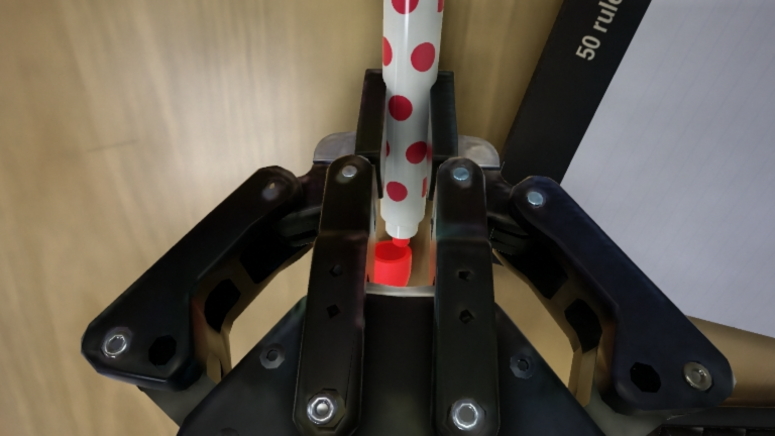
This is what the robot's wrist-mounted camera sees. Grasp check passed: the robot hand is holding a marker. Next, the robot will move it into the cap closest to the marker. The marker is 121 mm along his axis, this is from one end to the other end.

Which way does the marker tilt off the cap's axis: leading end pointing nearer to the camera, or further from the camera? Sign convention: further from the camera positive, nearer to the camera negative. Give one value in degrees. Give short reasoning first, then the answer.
If it were straight, the marker would be seen about 59° from end-on
It's seen about 49° from end-on
Its back end leans 59 - 49 = 10° nearer to the camera, so its leading end points further from the camera
Answer: 10
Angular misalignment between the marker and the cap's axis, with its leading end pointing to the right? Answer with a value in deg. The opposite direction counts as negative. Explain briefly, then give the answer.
Leading end at x=400, y=243
50 mm back along its center line: x=406, y=130
If it were straight, that would be at x=403, y=121
The difference has a component of 2.8 px to the right
At about 2.9 px/mm, that's 2.8 / 2.9 = 1.0 mm
Its back end leans asin(1.0 / 50) = 1° that way, so its leading end points to the left
Answer: -1
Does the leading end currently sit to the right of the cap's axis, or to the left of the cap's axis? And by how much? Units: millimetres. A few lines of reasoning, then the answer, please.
Leading end at x=400, y=243, cap at x=390, y=251
Gap along the axis ≈ 2.6 mm
Pushed straight in, it lands at x=400, y=248
Its miss has a component of 10.6 px to the right
Scale that way ≈ 2.45 px/mm
Offset = 10.6 / 2.45 = 4.3 mm
Answer: 4.3 mm right
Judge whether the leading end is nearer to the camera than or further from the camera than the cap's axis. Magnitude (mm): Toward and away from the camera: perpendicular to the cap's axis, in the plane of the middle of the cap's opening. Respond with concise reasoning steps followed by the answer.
Leading end at x=400, y=243, cap at x=390, y=251
Gap along the axis ≈ 2.6 mm
Pushed straight in, it lands at x=400, y=248
Its miss has a component of 2.8 px further from the camera
Scale that way ≈ 1.29 px/mm
Offset = 2.8 / 1.29 = 2.2 mm
Answer: 2.2 mm further
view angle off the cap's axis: 58 degrees
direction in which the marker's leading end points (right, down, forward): [-0.02, 0.80, 0.61]
